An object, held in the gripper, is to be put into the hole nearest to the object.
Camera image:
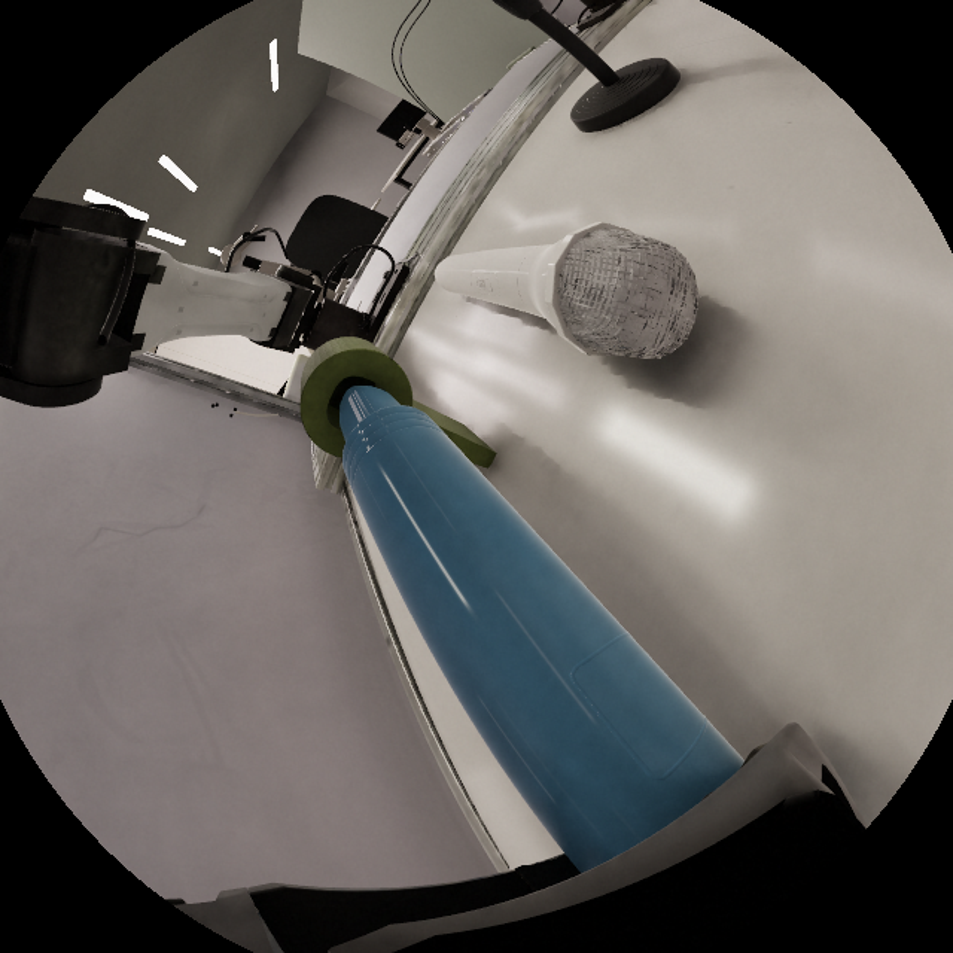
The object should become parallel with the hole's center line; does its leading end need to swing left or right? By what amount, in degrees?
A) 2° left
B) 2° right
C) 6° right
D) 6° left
B

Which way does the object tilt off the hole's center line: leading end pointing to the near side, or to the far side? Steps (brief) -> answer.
If it were straight, the object would be seen about 19° from end-on
It's seen about 30° from end-on
Its rear end leans 30 - 19 = 11° to the far side, so its leading end points to the near side
=> Near side
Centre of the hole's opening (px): x=357, y=406
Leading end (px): x=361, y=403
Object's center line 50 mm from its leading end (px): x=407, y=476
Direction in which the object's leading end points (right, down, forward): [-0.50, -0.58, 0.64]
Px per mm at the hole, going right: 2.5
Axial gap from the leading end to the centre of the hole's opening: 3.3 mm
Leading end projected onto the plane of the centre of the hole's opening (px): x=360, y=400
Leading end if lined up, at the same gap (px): x=358, y=409
